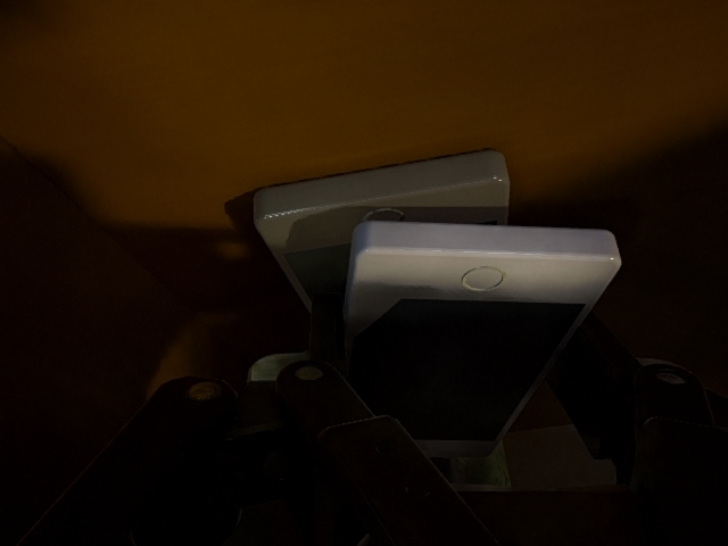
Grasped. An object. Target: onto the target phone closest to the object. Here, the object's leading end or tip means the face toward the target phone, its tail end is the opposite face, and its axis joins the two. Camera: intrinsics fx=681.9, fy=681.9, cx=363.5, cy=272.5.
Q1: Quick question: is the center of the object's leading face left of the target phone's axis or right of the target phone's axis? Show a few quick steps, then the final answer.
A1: Leading end at (437, 355), target phone at (406, 303)
Gap along the axis ≈ 15.5 mm
Pushed straight on, it lands at (429, 300)
Its miss has a component of 23.5 px right
Scale that way ≈ 3.74 px/mm
Offset = 23.5 / 3.74 = 6.3 mm
Final answer: right
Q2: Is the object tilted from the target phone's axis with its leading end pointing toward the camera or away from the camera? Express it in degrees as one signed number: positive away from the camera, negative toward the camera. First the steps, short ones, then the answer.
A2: If it were straight, the object would be seen about 73° from end-on
It's seen about 62° from end-on
Its tail end leans 73 - 62 = 11° toward the camera, so its leading end points away from the camera
Final answer: 11
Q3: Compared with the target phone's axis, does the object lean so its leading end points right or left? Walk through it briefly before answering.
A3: Leading end at (437, 355)
10 mm back along its center line: (441, 391)
If it were straight, that would be at (443, 393)
The difference has a component of 2.3 px left
At about 4.0 px/mm, that's 2.3 / 4.0 = 0.6 mm
Its tail end leans asin(0.6 / 10) = 3° that way, so its leading end points right
Final answer: right
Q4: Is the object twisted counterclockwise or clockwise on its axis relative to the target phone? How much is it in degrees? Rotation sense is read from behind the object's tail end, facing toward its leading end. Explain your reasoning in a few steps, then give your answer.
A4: Across its leading end, its midline runs from (337, 352) to (536, 358)
Matched to the target phone, that would run from (339, 364) to (540, 346)
So it's rolled about 15° clockwise
Final answer: clockwise, 15°
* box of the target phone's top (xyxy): [247, 178, 513, 373]
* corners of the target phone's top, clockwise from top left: (247, 222), (513, 178), (501, 351), (346, 373)
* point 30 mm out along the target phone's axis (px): (421, 413)
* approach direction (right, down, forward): [-0.10, -0.90, 0.42]
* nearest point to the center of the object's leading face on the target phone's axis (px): (413, 358)
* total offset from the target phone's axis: 6.3 mm
